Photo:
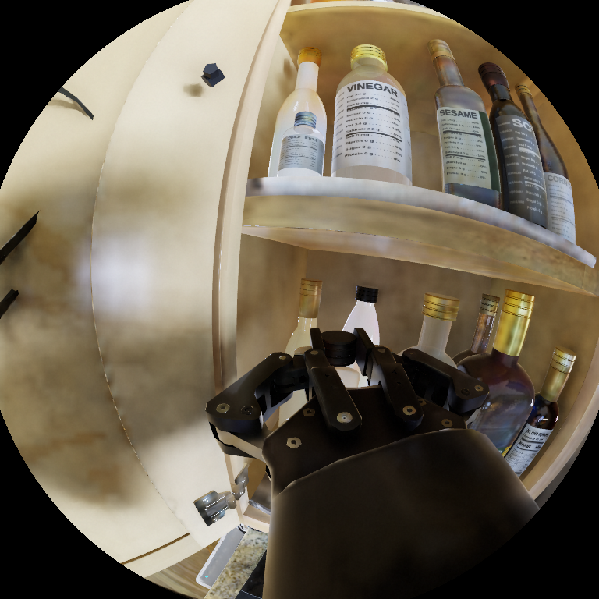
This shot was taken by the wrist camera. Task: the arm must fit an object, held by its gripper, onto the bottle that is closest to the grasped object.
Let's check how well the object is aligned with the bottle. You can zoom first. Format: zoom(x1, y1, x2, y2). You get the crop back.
zoom(300, 310, 400, 410)
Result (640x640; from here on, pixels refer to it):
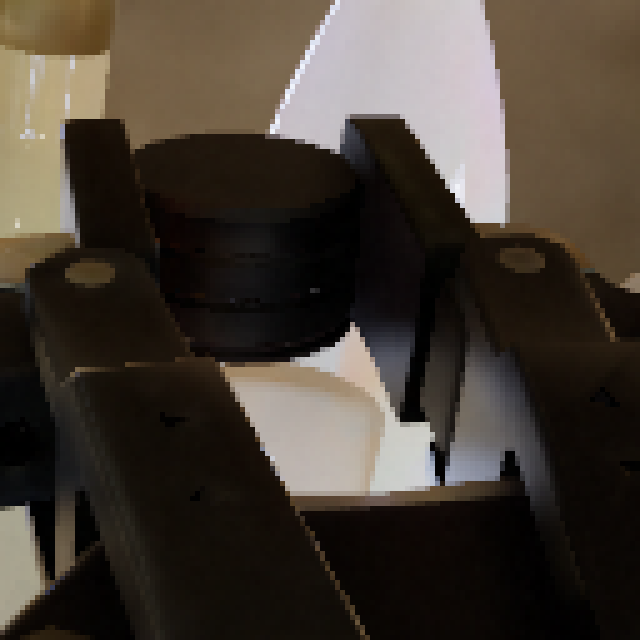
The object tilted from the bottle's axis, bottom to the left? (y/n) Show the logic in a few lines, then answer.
Bottom at (232, 311)
10 mm back along its center line: (237, 237)
If it were straight, that would be at (245, 237)
The difference has a component of 7.6 px to the left
At about 8.3 px/mm, that's 7.6 / 8.3 = 0.9 mm
Its back end leans asin(0.9 / 10) = 5° that way, so its bottom points to the right
Answer: No
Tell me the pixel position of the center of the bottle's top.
(288, 407)
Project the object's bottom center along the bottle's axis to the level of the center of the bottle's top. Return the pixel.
(217, 397)
